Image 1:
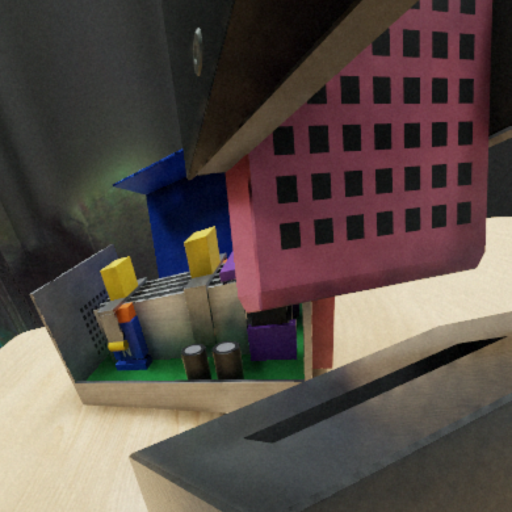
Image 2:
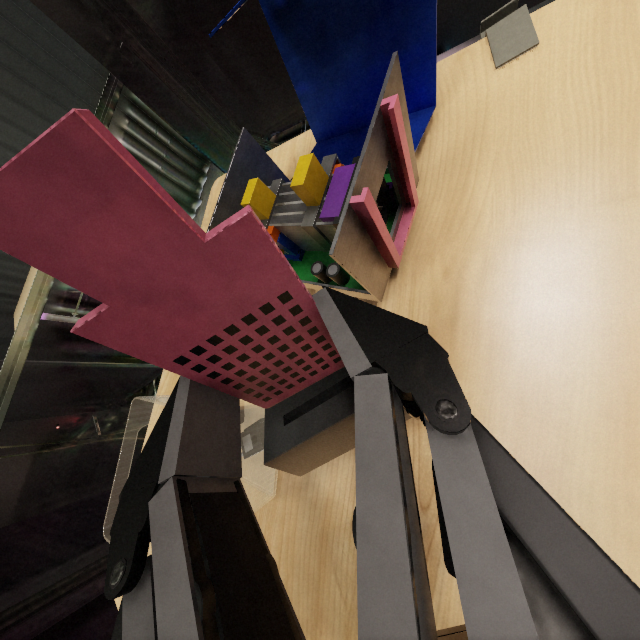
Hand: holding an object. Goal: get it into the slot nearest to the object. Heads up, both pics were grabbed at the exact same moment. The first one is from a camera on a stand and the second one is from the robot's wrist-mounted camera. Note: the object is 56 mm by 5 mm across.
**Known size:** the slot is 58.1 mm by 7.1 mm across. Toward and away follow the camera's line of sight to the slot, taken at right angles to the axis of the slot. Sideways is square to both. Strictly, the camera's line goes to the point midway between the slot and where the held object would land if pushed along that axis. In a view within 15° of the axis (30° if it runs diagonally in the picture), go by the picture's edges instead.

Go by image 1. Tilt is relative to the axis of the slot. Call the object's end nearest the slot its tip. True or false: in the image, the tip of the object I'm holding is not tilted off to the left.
False
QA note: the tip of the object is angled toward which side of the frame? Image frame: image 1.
Left
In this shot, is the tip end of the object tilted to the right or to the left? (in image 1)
It's tilted to the left.
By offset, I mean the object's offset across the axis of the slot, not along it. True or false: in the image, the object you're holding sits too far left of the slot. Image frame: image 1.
False
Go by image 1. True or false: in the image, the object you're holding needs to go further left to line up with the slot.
True
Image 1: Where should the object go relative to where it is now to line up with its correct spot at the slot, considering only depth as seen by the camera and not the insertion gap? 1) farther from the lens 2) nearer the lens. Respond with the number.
2
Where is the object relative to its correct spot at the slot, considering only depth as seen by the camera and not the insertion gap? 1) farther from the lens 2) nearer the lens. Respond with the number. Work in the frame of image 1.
1
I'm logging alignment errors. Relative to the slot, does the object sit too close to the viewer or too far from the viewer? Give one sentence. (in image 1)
It sits too far from the viewer.
